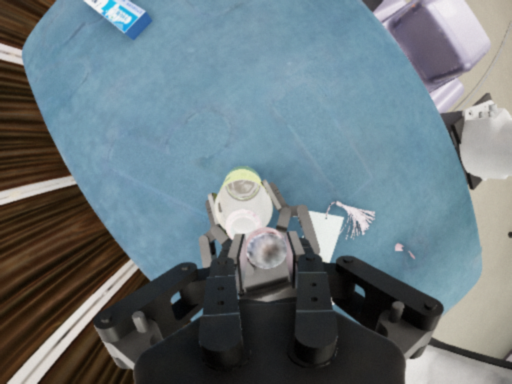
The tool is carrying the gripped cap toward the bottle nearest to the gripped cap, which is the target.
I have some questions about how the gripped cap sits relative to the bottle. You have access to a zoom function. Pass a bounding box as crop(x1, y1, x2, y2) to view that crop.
crop(210, 200, 320, 310)
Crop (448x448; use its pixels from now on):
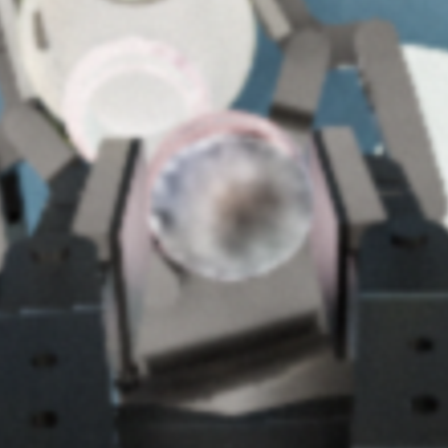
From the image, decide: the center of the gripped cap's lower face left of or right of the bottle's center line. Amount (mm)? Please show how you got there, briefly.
Leading end at (227, 187), bottle at (137, 122)
Gap along the axis ≈ 30.1 mm
Pushed straight on, it lands at (222, 127)
Its miss has a component of 85.8 px right
Scale that way ≈ 4.99 px/mm
Offset = 85.8 / 4.99 = 17.2 mm
Answer: Right, 17.2 mm
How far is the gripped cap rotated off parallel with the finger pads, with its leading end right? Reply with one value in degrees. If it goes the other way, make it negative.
0
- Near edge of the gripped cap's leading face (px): (232, 110)
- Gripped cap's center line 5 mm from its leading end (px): (227, 200)
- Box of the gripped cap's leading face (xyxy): [145, 110, 310, 259]
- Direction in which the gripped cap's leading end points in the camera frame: [0.03, -0.20, 0.98]
